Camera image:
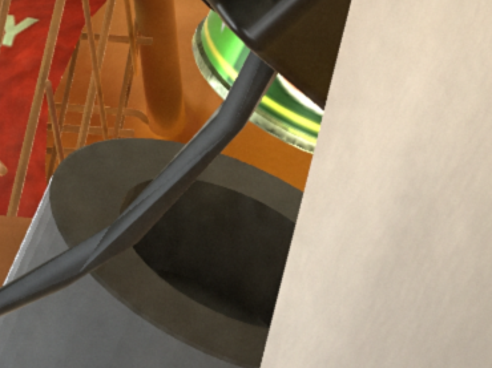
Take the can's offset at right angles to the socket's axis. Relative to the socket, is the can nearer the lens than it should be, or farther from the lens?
Nearer
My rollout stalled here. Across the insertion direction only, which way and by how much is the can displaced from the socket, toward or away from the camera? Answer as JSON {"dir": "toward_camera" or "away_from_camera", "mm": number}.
{"dir": "toward_camera", "mm": 2.3}
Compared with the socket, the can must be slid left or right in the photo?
Right
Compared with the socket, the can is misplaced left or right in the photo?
Left
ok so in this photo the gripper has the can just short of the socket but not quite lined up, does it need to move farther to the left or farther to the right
farther to the right
